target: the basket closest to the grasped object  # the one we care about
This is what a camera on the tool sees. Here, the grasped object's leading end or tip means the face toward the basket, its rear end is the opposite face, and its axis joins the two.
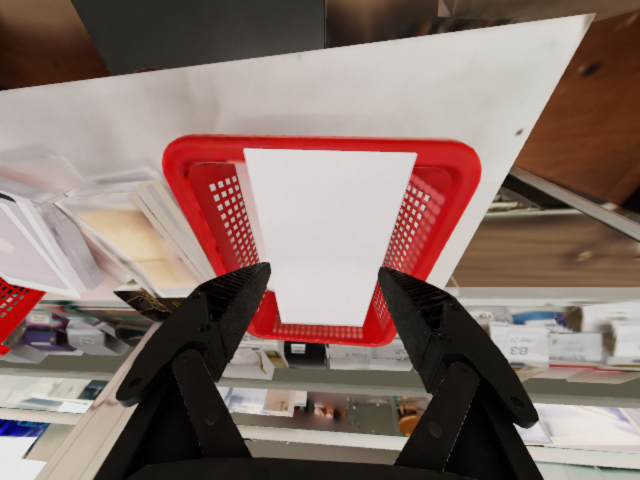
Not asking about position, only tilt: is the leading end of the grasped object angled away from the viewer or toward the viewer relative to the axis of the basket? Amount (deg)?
1° away
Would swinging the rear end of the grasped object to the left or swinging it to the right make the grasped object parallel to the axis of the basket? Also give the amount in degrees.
1° left
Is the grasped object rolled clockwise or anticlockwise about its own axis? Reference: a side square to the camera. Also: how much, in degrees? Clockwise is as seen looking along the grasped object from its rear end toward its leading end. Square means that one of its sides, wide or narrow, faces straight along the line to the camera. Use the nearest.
1° clockwise
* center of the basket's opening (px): (315, 286)
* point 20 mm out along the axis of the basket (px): (313, 305)
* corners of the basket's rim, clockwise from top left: (170, 160), (466, 166), (380, 342), (254, 334)
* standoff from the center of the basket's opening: 4.4 mm
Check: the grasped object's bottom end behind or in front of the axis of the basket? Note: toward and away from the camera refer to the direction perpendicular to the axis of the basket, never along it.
in front
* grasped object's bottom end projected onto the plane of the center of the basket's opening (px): (324, 264)
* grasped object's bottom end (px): (324, 268)
